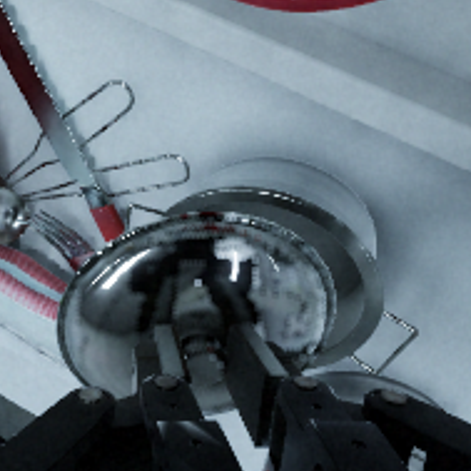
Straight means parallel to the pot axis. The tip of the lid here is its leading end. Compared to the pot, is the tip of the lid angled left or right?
Left.
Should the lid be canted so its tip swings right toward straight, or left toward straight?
Right
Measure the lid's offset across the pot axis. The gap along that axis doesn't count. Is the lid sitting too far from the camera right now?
No
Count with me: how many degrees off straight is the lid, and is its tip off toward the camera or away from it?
11 degrees, away from the camera.
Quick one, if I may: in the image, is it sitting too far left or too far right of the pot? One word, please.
left
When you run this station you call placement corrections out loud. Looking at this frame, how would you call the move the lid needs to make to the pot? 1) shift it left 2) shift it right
2
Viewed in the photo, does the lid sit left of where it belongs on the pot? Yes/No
Yes
